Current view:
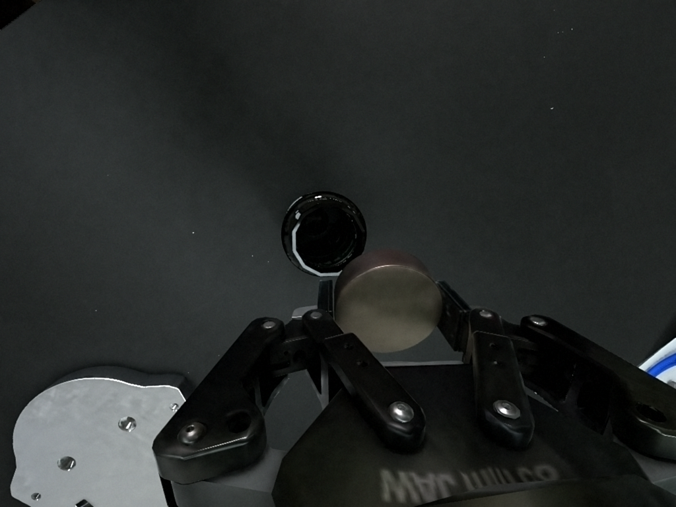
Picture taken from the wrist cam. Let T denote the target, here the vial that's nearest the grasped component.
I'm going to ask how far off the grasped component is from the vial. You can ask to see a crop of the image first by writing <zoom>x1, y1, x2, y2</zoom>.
<zoom>250, 180, 460, 390</zoom>
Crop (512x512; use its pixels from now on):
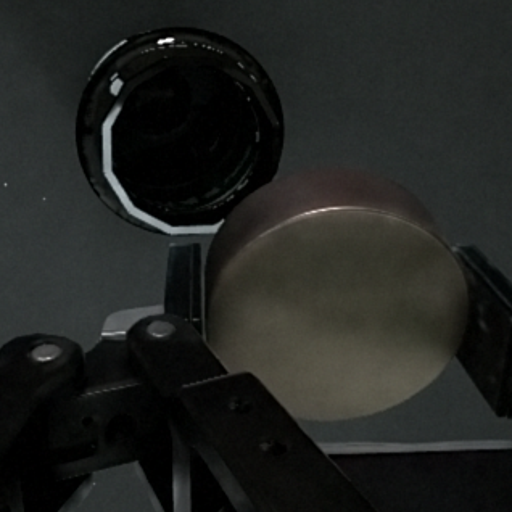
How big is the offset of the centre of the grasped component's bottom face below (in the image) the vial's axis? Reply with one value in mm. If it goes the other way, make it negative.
24
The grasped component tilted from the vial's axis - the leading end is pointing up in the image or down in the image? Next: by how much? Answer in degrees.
up, 16°
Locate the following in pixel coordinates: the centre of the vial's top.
(192, 147)
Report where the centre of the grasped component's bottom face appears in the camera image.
(323, 273)
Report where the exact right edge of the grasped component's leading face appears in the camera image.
(441, 276)
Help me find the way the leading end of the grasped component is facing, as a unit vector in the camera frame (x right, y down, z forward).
[-0.02, -0.46, 0.89]
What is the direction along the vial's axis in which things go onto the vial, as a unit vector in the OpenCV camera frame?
[-0.15, -0.19, 0.97]
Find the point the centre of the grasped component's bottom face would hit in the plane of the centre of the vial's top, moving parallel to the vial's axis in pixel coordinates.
(285, 232)
